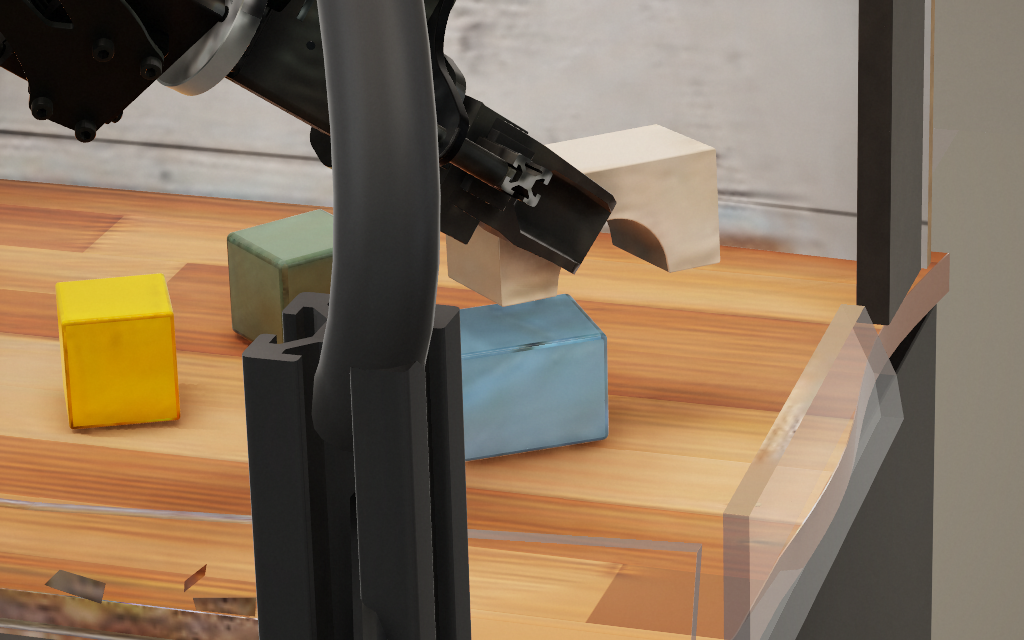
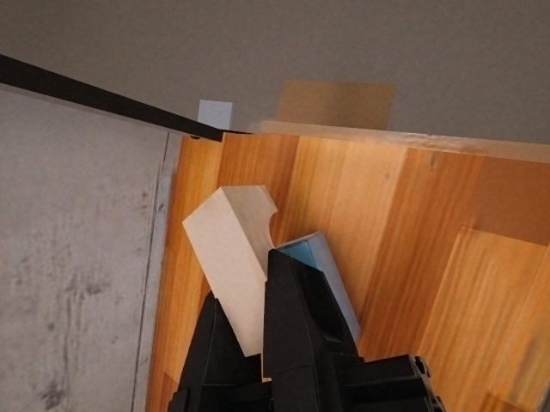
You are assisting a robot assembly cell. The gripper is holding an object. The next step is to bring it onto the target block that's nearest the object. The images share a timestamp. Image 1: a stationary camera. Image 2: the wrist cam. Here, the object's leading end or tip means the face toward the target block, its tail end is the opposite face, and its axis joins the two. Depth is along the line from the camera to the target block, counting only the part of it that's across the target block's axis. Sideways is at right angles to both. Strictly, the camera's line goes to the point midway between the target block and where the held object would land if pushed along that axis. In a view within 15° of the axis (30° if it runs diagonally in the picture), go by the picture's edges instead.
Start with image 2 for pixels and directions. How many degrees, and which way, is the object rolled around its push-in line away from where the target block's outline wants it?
9.7° counterclockwise.
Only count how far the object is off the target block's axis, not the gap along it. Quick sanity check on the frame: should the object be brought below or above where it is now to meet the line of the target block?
Below
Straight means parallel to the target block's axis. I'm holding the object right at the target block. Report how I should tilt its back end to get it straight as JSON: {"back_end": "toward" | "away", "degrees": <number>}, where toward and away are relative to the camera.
{"back_end": "toward", "degrees": 4.8}
